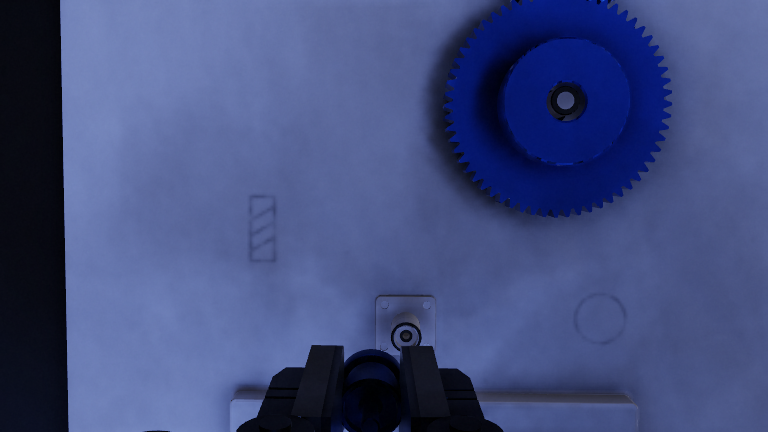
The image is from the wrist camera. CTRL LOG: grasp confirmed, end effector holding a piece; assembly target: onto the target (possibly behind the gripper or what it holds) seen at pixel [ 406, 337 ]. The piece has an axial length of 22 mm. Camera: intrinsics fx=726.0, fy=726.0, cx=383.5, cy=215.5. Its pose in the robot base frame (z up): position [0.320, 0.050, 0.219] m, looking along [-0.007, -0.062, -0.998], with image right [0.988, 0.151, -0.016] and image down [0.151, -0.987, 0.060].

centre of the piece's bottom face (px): [371, 378]
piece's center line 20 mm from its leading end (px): [370, 421]
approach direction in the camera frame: [0.02, -0.06, 1.00]
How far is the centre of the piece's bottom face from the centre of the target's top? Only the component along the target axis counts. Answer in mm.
Can't tell exactly when looking along the axis: about 19 to 40 mm. A look from the side would help.
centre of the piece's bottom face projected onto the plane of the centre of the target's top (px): [375, 343]
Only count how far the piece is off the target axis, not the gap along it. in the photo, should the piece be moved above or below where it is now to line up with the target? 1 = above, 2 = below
1
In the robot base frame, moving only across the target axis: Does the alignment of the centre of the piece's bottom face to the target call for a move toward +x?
yes
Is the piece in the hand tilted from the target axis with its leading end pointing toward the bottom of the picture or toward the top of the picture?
up
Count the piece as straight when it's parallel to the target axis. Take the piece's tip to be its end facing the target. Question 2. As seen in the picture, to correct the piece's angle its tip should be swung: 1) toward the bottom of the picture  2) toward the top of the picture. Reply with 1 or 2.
1
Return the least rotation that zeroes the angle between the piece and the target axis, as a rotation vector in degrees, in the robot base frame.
[-8, -2, 0]
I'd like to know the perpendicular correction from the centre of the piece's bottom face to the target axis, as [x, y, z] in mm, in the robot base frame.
[8.0, 2.8, 0.0]
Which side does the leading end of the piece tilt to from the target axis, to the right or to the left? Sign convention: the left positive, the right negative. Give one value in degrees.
+1
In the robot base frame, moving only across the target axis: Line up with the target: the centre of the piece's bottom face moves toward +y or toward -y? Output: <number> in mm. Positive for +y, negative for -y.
+2.8
